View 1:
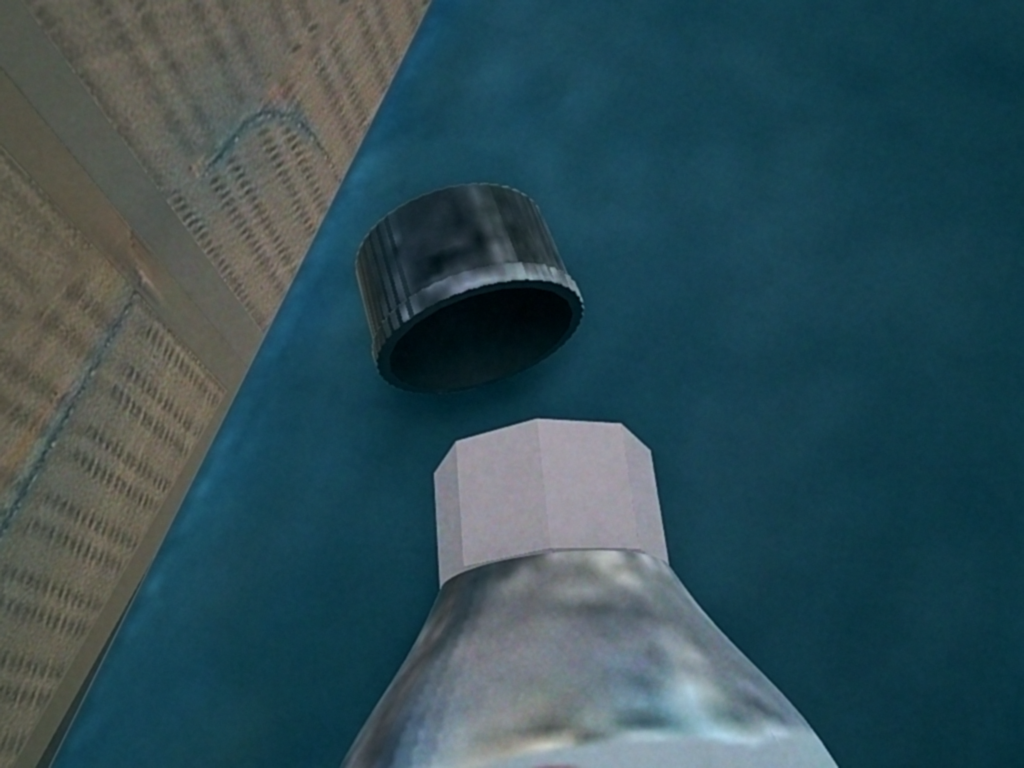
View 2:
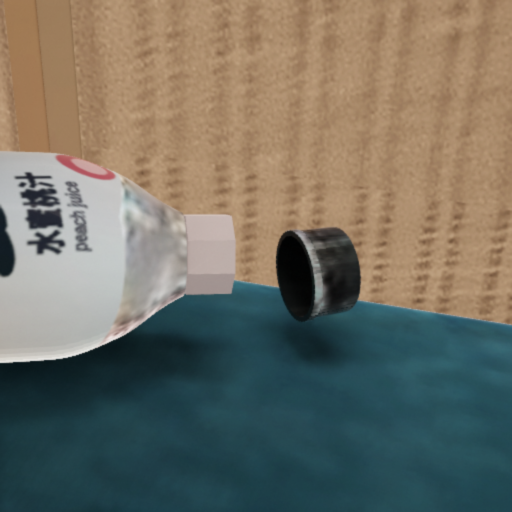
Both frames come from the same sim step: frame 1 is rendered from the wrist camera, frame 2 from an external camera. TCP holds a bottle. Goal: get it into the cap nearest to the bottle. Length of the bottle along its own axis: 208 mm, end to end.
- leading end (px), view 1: (541, 461)
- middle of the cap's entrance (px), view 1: (482, 341)
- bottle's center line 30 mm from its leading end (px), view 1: (568, 703)
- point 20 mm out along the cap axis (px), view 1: (521, 457)
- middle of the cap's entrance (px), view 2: (294, 276)
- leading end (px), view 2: (229, 253)
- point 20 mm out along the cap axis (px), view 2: (242, 284)
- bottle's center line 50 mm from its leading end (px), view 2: (78, 255)
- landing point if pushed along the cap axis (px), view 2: (299, 243)
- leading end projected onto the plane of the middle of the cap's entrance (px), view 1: (483, 294)

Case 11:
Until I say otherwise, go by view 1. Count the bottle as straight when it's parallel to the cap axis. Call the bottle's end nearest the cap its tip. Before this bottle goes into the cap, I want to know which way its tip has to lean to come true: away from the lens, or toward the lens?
Toward the lens

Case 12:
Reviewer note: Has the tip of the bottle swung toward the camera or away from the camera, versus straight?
The tip has swung 2.4° away from the camera.

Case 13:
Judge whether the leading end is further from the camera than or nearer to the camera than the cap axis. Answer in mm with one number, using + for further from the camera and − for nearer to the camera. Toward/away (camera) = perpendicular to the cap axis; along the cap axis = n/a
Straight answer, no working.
-14

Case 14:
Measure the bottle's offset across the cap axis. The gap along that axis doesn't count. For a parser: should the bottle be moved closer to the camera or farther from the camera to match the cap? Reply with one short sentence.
It should be moved farther from the camera.

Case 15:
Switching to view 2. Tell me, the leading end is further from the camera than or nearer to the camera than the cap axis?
nearer

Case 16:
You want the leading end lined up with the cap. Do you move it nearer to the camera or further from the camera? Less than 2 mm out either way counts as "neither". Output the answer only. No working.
further

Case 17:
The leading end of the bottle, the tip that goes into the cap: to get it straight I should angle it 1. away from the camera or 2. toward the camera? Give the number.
1
